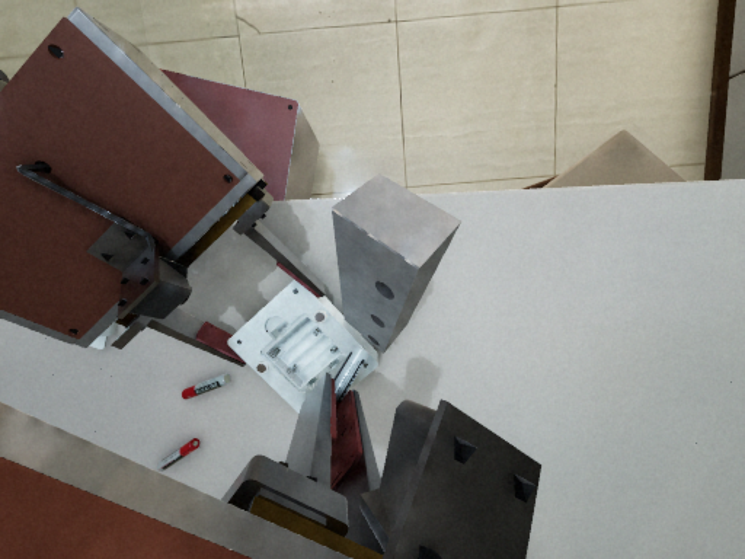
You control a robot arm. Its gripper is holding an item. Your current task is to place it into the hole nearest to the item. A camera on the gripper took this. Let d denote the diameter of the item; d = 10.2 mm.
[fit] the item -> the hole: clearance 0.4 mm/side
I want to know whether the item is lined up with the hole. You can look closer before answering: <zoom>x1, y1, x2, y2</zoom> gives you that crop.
<zoom>270, 280, 420, 430</zoom>
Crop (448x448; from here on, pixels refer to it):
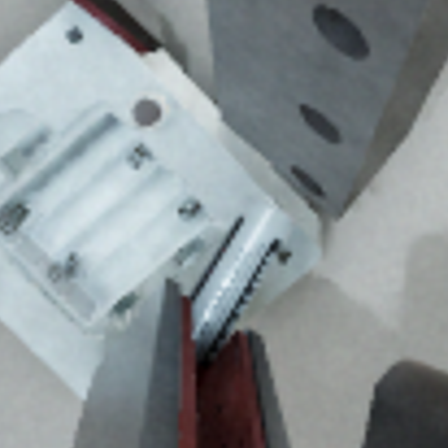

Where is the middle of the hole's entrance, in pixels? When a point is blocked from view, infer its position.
[320, 124]

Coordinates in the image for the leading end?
[274, 206]

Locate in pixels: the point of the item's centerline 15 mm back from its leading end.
[231, 277]

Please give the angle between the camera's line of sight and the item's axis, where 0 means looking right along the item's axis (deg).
87

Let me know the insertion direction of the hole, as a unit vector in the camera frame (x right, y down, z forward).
[0.64, -0.64, 0.42]

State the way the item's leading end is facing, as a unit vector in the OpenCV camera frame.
[0.52, -0.80, 0.31]

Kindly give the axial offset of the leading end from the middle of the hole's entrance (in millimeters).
17.1

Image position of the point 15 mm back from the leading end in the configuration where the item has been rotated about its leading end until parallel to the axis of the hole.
[221, 268]

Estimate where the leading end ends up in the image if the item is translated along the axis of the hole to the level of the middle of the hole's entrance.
[329, 142]

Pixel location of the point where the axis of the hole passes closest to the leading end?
[263, 189]

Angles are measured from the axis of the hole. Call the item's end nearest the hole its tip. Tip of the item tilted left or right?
Left

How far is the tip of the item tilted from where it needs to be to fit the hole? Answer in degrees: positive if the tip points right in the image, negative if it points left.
-10°

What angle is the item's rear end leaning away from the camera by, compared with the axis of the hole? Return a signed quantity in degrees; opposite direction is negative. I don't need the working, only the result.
+9

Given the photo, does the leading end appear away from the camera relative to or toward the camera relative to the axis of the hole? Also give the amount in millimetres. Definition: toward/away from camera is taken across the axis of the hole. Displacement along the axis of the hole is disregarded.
Unclear from this view: probably between 2.0 mm toward and 10.0 mm away. I'd look again from closer, or from another side.

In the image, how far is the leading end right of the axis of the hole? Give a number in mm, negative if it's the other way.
+3.8
